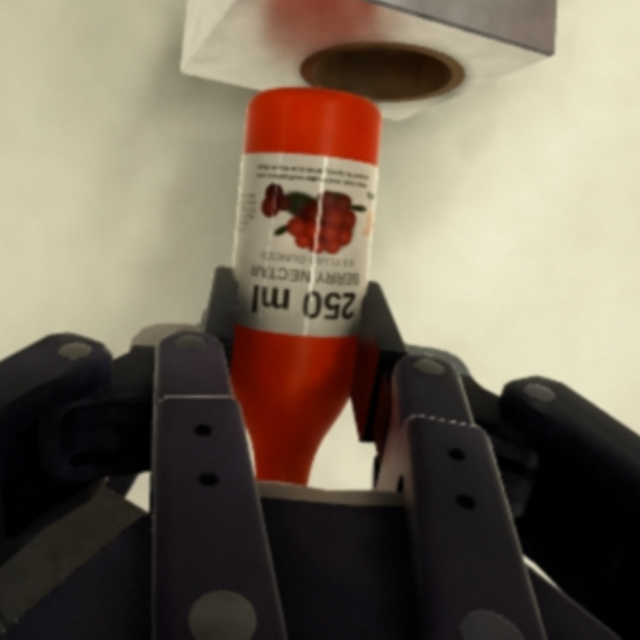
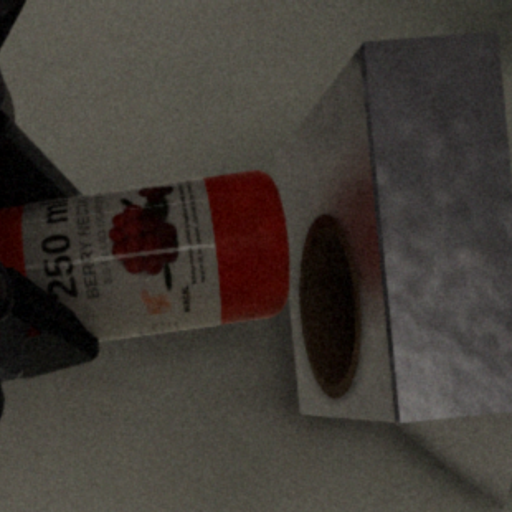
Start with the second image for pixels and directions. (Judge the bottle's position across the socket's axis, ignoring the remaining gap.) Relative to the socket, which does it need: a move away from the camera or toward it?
toward
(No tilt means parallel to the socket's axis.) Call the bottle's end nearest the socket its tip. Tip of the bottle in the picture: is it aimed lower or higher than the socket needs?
higher
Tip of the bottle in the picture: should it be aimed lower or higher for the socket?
lower
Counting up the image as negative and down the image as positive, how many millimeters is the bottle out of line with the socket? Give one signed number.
-14.8 mm
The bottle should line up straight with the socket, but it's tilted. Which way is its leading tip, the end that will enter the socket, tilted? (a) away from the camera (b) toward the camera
b
